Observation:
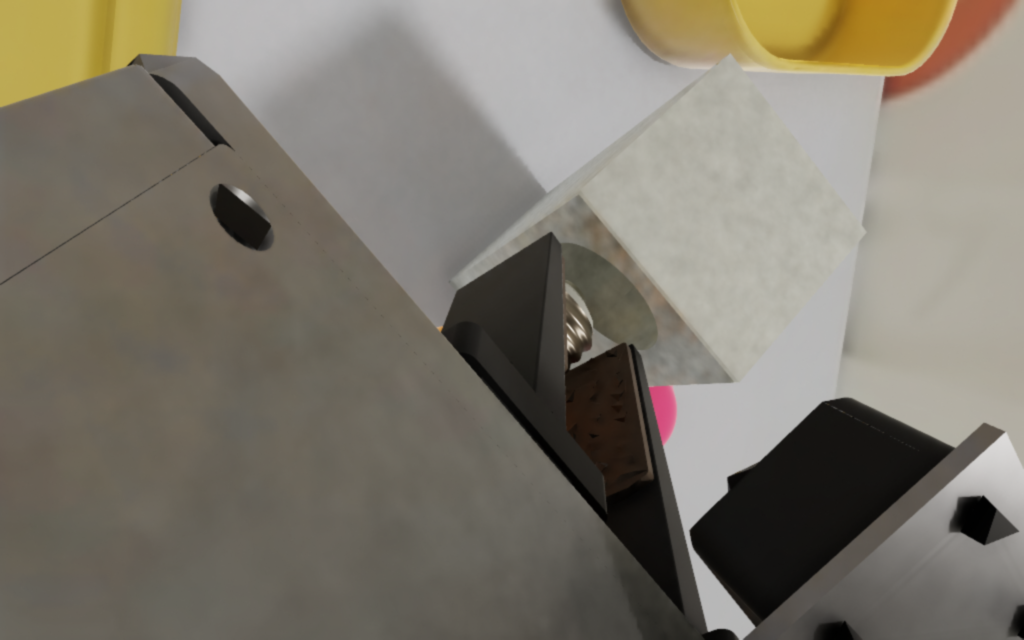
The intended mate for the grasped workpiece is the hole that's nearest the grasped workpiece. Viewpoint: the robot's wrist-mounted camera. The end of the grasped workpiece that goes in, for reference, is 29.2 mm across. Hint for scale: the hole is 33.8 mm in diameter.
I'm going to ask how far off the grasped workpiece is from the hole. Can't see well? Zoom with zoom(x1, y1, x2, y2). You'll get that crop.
zoom(490, 200, 730, 440)
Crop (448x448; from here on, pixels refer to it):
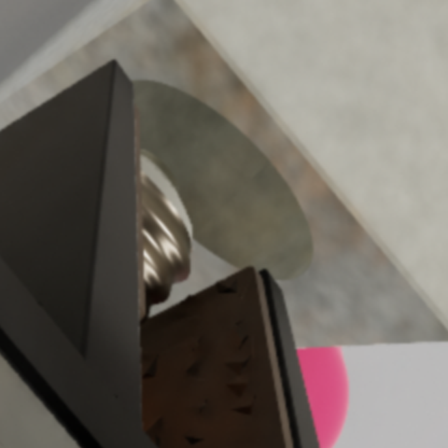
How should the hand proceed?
Tilt the grasped workpiece's rear end 5° toward the viewer, pivoting on its leading end. Move the grasped workpiece 5.6 mm toward the bottom of the picture. Then slide it straight in.
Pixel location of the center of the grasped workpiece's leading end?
(161, 167)
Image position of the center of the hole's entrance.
(206, 183)
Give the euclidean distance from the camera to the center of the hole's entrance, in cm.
16.9 cm
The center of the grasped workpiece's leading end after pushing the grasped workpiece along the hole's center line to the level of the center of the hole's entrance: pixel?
(176, 151)
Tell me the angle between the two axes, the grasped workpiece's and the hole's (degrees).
5°
